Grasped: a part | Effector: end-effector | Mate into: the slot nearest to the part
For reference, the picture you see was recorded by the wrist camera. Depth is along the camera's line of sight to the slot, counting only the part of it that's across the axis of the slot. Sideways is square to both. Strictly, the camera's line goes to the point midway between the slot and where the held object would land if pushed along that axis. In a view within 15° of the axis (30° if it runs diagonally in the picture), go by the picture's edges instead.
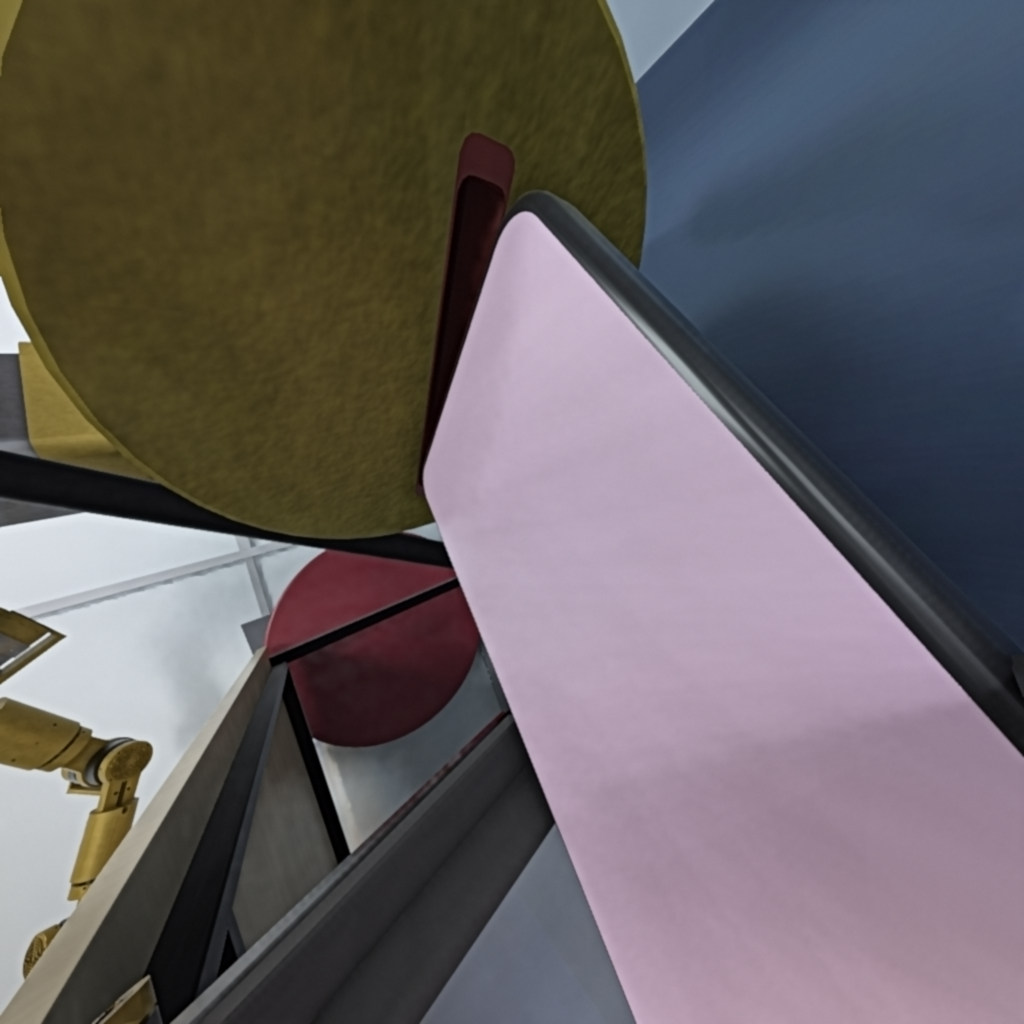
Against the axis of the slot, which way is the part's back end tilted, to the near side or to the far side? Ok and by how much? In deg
Far side, 2 deg

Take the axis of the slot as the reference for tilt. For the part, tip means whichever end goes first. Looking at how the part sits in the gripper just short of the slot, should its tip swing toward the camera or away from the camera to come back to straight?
Its tip should swing 2° away from the camera.

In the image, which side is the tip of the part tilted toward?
Right

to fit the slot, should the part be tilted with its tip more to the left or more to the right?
left

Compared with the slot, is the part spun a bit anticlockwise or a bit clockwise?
clockwise

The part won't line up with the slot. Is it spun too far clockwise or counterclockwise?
It's spun 3° too far clockwise.

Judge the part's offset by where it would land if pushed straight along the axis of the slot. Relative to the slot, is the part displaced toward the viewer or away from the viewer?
Toward the viewer

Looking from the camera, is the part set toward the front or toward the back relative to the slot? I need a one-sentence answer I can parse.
It is set toward the front.
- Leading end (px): (462, 381)
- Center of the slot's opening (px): (449, 383)
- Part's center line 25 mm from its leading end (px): (506, 464)
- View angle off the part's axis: 45 deg
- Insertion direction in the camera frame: [-0.54, -0.73, 0.41]
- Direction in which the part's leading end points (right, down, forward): [-0.42, -0.83, 0.36]
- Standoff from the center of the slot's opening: 0.0066 m
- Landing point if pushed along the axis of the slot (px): (449, 365)
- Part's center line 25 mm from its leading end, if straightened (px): (521, 450)
